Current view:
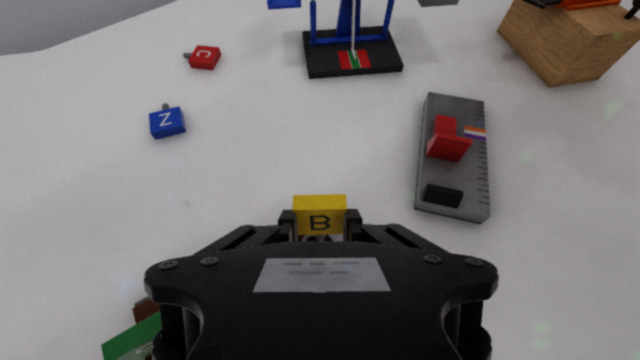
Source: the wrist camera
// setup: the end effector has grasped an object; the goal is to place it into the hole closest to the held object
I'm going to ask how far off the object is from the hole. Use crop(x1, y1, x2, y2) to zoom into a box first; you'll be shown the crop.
crop(270, 180, 370, 280)
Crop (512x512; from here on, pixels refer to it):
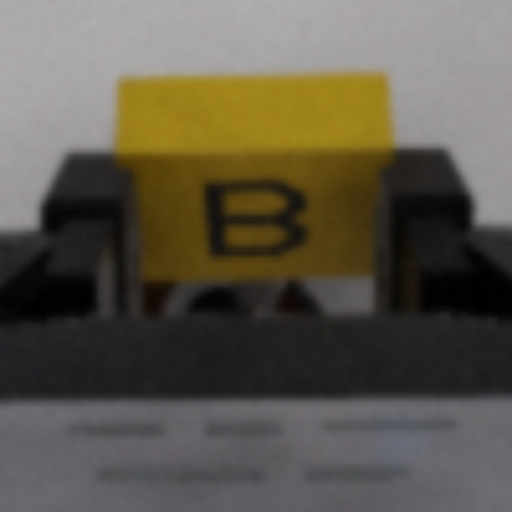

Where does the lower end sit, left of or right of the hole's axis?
right

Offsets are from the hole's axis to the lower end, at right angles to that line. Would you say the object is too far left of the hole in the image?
No

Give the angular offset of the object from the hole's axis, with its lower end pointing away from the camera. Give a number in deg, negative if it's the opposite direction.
-10

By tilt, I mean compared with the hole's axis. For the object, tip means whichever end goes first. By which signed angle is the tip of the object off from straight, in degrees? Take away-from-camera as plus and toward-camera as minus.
-10°

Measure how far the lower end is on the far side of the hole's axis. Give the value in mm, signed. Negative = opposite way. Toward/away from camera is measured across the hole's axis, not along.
0.3

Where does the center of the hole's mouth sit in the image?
(220, 323)

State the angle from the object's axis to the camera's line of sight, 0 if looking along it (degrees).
29 degrees

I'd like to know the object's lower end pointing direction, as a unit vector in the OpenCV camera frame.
[0.01, 0.65, 0.76]

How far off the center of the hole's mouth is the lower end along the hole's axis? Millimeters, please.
9.3 mm

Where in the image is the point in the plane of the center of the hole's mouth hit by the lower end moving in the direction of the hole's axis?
(257, 320)
